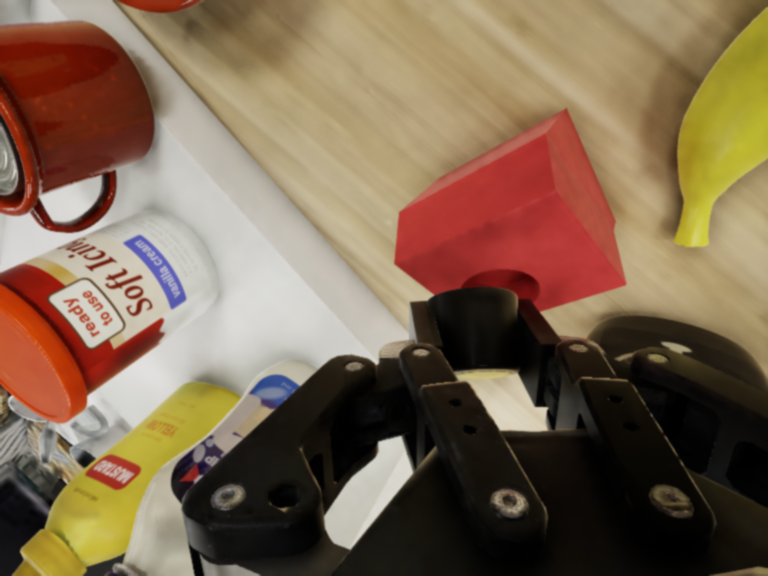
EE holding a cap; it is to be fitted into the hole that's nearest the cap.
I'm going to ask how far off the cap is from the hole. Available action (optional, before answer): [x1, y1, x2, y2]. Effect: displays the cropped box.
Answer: [250, 40, 640, 430]
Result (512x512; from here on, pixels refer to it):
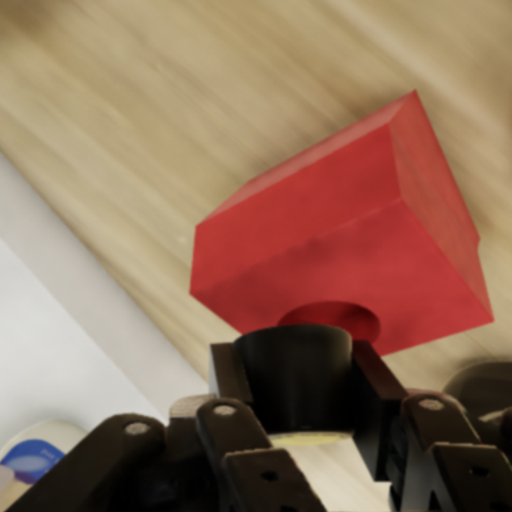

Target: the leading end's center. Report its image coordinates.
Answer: [290, 342]

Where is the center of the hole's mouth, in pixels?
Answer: [327, 331]

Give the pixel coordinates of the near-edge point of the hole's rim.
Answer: [327, 300]

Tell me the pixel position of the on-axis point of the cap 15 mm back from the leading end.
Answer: [294, 396]

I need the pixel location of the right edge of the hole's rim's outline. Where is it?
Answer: [381, 329]

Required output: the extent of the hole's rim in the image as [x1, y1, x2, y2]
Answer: [275, 301, 381, 358]

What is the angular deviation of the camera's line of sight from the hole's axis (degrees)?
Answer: 56.2°

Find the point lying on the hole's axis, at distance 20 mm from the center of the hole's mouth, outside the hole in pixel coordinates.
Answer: [330, 383]

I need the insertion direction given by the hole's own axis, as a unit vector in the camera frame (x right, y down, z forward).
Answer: [0.09, -0.82, 0.56]

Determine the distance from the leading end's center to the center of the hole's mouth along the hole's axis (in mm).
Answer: 27.1 mm

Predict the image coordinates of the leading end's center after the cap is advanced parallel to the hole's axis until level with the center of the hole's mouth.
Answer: [288, 265]

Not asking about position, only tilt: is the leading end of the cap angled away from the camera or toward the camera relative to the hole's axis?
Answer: Toward

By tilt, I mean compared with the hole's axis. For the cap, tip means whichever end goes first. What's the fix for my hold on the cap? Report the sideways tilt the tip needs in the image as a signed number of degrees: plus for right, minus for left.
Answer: 3.0°

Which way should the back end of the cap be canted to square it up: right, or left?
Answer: It should be canted left.

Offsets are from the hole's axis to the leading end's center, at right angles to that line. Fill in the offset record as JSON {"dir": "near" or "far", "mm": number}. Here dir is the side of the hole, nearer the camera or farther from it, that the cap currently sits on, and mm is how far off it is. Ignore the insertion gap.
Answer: {"dir": "near", "mm": 36.0}

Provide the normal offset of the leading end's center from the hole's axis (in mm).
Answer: 37.7 mm
